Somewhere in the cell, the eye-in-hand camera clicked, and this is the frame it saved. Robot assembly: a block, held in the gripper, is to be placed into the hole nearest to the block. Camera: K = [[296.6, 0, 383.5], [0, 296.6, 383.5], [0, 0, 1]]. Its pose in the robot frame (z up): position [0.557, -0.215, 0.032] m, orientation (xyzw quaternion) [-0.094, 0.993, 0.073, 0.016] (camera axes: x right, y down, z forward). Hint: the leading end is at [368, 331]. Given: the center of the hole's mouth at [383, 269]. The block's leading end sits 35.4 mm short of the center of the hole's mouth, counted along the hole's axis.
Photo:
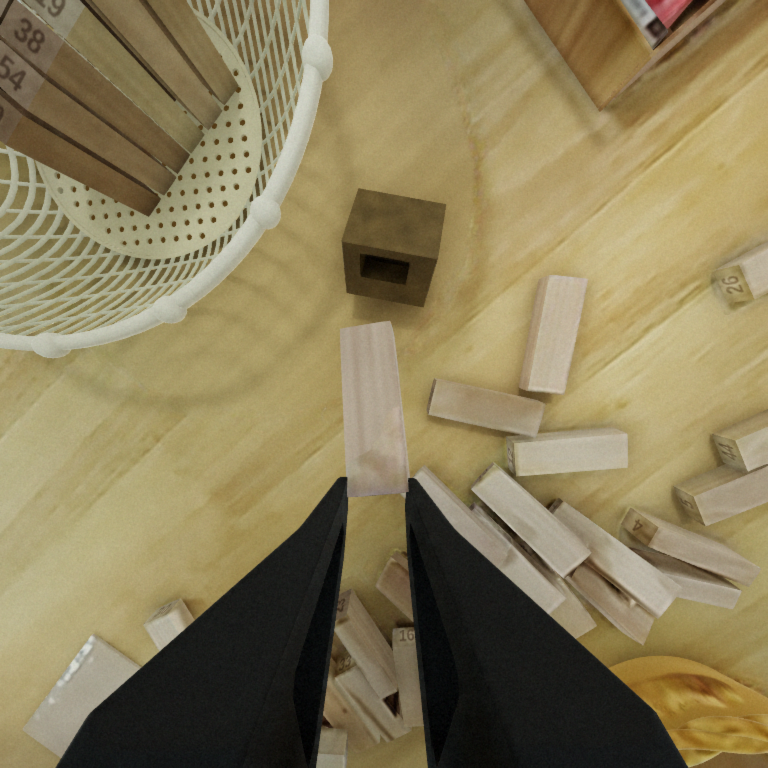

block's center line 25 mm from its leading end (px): [372, 386]
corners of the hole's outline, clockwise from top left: [359, 253], [409, 262], [405, 285], [360, 276]
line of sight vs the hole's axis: 47°
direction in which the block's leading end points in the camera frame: [-0.09, -0.94, 0.32]
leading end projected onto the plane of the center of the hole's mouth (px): [383, 269]
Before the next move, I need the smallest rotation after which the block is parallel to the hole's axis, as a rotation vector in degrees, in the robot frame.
[3, 8, -14]
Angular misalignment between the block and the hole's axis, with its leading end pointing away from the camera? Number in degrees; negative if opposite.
-1
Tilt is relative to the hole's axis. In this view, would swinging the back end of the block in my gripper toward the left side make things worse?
No
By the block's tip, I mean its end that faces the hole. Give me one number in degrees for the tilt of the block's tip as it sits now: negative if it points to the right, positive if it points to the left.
+16°
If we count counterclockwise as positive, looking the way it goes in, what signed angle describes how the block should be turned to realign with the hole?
-12°
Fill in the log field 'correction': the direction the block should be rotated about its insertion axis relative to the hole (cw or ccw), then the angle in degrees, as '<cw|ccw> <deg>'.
cw 12
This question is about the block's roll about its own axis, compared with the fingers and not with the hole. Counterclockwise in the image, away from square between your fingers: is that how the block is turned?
Yes
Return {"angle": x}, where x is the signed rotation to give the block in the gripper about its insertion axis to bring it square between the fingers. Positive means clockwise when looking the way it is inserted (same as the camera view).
{"angle": 11}
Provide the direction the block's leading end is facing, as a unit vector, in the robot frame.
[0.27, -0.85, -0.45]
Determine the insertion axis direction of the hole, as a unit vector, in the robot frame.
[0.00, -0.86, -0.51]
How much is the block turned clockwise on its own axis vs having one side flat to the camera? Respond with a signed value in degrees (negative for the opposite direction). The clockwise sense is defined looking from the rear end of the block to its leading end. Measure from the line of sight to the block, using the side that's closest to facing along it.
-10
